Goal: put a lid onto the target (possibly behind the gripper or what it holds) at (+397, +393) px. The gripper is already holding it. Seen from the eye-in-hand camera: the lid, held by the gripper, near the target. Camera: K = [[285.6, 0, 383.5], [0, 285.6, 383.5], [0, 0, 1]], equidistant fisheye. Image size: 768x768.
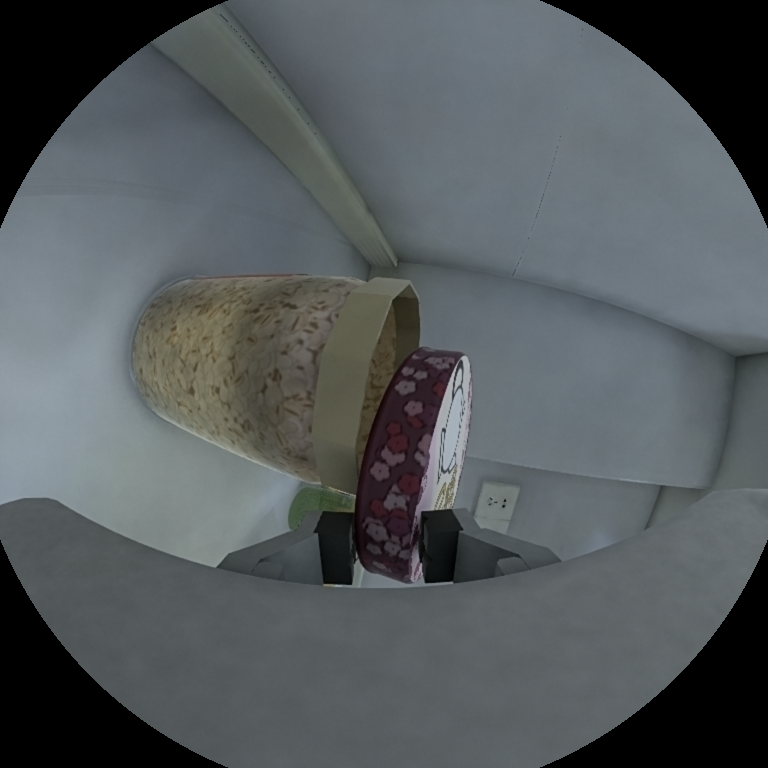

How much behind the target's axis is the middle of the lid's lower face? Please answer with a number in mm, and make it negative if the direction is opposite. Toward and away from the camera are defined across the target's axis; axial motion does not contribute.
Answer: +9.3
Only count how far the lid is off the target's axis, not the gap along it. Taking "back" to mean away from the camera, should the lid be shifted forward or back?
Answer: forward
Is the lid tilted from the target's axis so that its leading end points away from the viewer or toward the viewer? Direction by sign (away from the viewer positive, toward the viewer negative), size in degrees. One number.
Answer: +10
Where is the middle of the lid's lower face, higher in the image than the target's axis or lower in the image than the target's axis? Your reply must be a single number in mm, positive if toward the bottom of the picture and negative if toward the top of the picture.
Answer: +28.5
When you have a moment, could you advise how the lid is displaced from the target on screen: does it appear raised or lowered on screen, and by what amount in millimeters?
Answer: Lowered, 28.5 mm
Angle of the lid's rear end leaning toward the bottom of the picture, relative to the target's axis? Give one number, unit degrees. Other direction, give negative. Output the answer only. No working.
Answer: -1
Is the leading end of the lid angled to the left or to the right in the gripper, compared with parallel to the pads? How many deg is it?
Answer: Left, 64 deg
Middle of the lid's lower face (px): (410, 462)
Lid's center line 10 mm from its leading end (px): (432, 467)
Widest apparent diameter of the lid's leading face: 231 px
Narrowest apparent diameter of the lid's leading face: 73 px
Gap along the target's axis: 11.3 mm
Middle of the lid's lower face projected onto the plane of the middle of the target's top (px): (387, 457)
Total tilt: 10 deg
